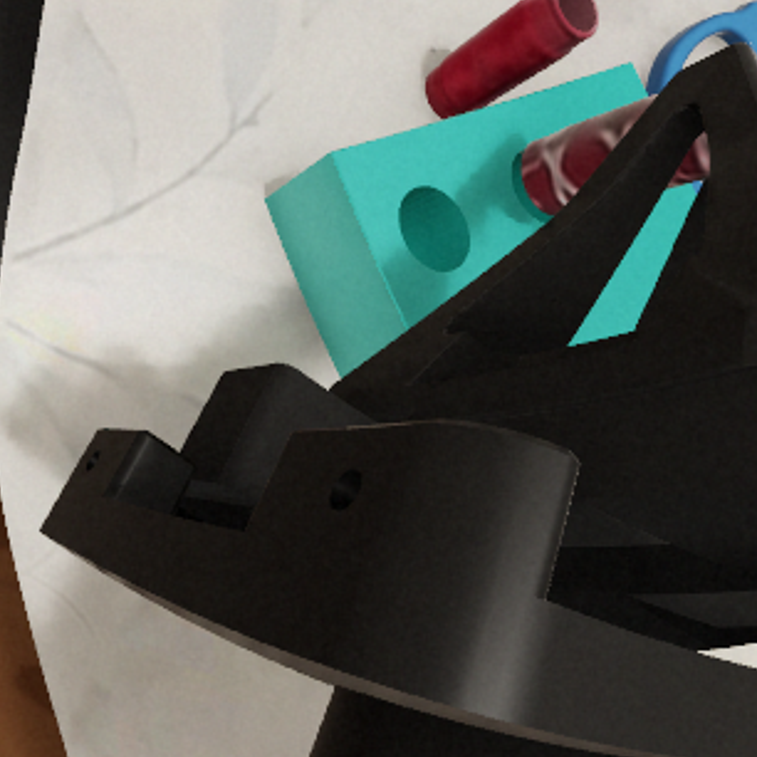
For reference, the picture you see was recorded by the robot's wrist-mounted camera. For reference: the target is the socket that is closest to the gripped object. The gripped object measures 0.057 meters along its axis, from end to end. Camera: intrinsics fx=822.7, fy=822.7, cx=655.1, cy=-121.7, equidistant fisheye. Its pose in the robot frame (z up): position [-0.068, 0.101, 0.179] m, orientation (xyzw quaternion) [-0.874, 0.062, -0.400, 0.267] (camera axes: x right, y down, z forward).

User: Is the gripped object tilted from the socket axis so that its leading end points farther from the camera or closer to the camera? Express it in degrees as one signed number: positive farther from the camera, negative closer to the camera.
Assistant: -2.9
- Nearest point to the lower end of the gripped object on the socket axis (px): (571, 172)
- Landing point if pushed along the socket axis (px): (516, 191)
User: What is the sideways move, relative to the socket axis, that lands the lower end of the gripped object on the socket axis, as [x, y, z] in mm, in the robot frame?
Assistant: [6.8, 0.4, 0.0]
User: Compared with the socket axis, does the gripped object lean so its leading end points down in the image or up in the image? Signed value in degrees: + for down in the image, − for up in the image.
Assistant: -6.1
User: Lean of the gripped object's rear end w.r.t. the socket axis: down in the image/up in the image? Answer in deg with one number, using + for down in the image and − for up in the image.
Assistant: 6.1
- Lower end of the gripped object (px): (546, 178)
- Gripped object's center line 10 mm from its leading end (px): (581, 168)
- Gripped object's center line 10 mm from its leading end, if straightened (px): (576, 164)
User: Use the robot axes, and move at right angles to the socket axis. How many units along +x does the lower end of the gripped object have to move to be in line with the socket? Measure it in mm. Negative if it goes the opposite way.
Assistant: 6.8
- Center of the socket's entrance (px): (541, 185)
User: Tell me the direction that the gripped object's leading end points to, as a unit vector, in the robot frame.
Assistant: [-0.07, 0.09, -0.99]
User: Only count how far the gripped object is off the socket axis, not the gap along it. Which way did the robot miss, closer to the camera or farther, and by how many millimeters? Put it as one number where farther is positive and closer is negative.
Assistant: -6.7 mm
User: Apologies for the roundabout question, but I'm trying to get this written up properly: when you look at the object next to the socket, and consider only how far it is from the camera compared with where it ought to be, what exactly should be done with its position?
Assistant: Move it farther from the camera
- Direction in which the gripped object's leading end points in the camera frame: [-0.74, 0.43, 0.52]
